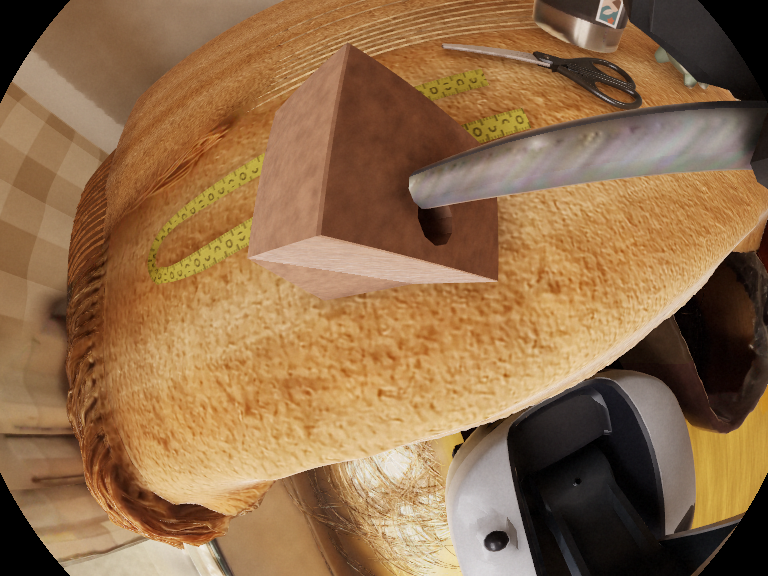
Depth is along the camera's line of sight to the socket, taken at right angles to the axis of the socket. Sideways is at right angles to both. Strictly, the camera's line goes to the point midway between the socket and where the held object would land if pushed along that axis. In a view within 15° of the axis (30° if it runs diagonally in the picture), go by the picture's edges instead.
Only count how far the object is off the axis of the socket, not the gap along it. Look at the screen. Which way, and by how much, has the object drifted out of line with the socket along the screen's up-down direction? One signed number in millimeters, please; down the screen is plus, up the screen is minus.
-8 mm
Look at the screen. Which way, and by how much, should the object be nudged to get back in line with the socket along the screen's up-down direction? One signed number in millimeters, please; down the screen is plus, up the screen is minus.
+8 mm
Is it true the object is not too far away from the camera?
Yes
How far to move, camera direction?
9 mm away from the camera.
